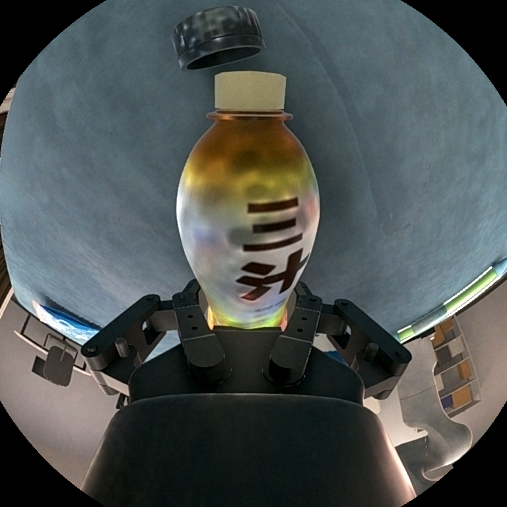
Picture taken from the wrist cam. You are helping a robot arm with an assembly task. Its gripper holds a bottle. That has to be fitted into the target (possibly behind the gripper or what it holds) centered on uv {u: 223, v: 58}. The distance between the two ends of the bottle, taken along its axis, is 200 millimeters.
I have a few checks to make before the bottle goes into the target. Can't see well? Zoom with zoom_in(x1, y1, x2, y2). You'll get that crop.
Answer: zoom_in(120, 0, 420, 300)
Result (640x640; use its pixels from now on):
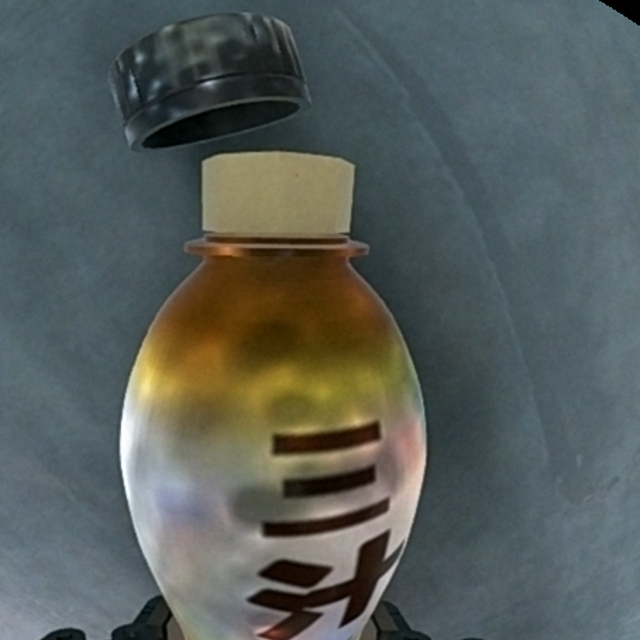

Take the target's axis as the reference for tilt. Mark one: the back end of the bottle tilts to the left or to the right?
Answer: left

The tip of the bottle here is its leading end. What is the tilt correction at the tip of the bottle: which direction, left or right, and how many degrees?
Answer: Left, 14°
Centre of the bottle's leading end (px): (278, 159)
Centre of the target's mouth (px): (220, 123)
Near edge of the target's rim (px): (211, 108)
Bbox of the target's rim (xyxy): [141, 100, 299, 148]
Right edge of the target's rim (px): (300, 107)
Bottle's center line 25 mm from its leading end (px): (275, 290)
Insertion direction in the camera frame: [-0.21, -0.69, -0.69]
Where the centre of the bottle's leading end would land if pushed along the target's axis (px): (267, 113)
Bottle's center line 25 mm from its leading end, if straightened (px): (307, 288)
